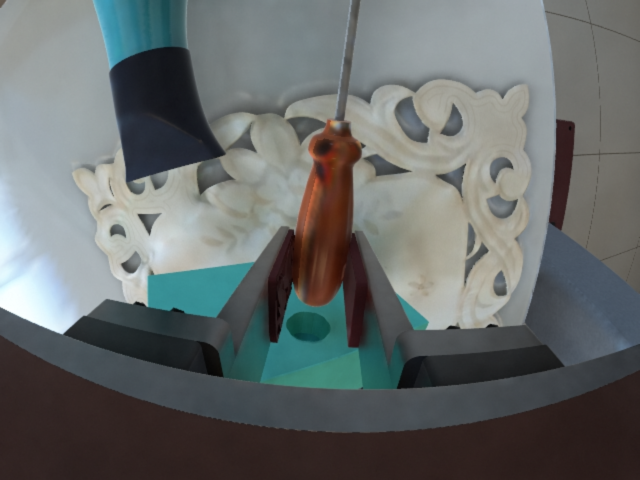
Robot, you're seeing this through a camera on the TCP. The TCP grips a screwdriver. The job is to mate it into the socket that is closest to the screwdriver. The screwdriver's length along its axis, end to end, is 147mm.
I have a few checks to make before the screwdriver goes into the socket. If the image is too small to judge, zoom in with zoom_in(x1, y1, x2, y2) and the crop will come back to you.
zoom_in(160, 90, 540, 470)
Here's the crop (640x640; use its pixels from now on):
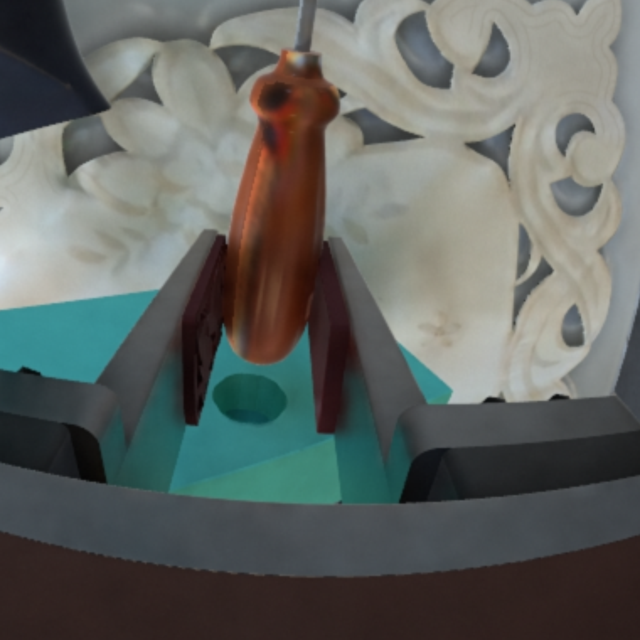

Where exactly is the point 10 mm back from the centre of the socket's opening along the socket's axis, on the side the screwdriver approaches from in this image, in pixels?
[254, 371]

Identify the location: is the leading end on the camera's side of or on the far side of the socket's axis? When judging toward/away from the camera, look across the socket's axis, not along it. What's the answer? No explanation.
camera's side

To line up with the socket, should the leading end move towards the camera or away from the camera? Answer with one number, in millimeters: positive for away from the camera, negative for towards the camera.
11

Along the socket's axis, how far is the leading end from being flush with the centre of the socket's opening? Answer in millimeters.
26 mm

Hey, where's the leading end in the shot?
[259, 351]

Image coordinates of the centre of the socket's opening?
[249, 397]

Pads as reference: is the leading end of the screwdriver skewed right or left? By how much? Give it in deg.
left, 4 deg

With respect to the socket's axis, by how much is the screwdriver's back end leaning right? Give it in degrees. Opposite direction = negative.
-1

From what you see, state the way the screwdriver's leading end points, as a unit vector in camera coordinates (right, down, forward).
[-0.12, 0.86, 0.50]

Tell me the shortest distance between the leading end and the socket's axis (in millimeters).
11 mm
